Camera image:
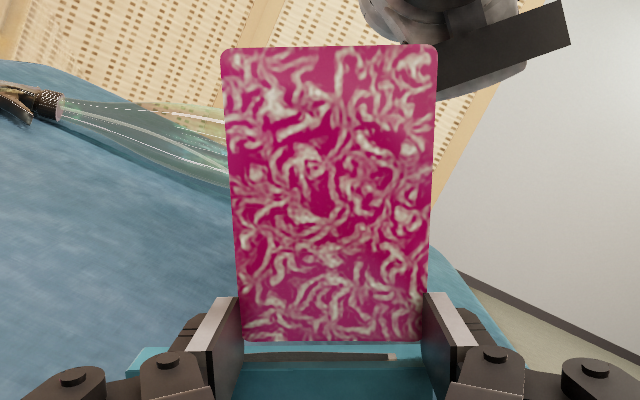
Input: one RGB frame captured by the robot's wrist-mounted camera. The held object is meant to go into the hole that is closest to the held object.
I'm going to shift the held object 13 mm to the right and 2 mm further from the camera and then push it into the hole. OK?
Not yet. That move goes the wrong way. Tilt the held object's back end 4.8° further from the camera, pivoting on its leading end. Move the held object 13 mm to the left and 2 mm further from the camera. Then guide it straight in.
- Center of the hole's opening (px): (290, 356)
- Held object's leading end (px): (332, 341)
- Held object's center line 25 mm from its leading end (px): (331, 267)
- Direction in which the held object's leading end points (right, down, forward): [0.02, 0.96, 0.29]
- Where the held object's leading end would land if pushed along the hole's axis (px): (332, 358)
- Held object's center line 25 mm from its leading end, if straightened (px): (330, 265)
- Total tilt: 4.8°
